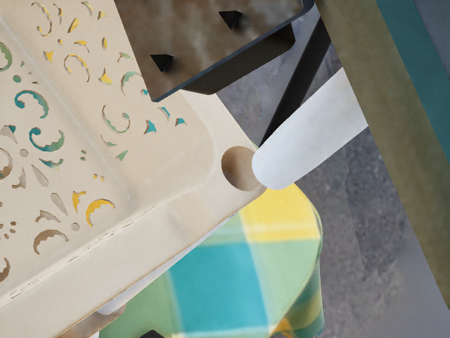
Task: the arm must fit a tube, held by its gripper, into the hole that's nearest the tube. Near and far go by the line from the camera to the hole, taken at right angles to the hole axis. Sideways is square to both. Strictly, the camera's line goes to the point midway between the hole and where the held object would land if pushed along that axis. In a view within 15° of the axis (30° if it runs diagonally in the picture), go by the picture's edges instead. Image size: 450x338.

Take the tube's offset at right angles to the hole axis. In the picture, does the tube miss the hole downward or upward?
It misses downward in the picture.
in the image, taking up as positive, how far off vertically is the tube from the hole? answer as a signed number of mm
-6 mm
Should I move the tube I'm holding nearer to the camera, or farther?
I should move it nearer.
